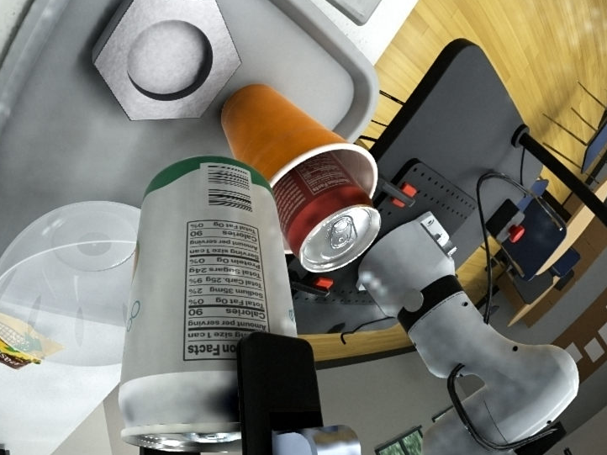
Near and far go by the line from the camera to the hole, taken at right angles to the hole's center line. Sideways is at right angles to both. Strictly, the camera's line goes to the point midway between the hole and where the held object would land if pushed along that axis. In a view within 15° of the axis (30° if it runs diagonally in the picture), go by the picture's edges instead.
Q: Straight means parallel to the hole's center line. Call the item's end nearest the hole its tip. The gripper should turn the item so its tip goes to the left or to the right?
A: So the tip goes to the left.
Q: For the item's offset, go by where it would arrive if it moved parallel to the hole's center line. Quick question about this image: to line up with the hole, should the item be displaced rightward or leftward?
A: It should be displaced rightward.
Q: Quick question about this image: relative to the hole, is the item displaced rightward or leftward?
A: It's displaced leftward.
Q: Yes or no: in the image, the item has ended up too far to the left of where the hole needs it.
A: Yes
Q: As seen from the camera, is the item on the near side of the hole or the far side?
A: far
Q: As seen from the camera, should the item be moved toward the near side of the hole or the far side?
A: near
